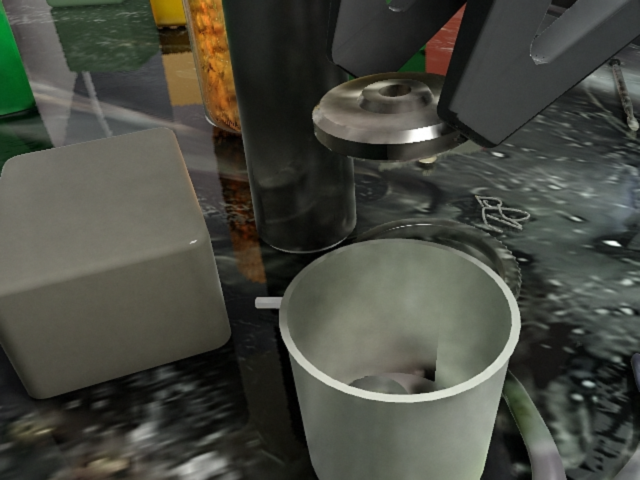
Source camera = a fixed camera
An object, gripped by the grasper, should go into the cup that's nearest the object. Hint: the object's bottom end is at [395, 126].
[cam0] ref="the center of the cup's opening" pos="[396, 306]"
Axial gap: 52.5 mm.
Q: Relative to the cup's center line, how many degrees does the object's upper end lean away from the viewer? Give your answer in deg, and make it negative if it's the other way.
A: -1
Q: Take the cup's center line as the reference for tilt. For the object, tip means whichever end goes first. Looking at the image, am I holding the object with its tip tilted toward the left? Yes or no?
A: No
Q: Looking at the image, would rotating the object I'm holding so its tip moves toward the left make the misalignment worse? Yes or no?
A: No
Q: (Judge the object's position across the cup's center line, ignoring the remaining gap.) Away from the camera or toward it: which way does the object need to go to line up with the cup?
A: away
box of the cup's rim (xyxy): [287, 242, 511, 394]
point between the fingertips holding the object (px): [401, 101]
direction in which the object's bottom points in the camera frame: [0.10, 0.81, 0.58]
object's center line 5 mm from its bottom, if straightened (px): [396, 100]
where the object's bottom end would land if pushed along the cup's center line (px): [394, 327]
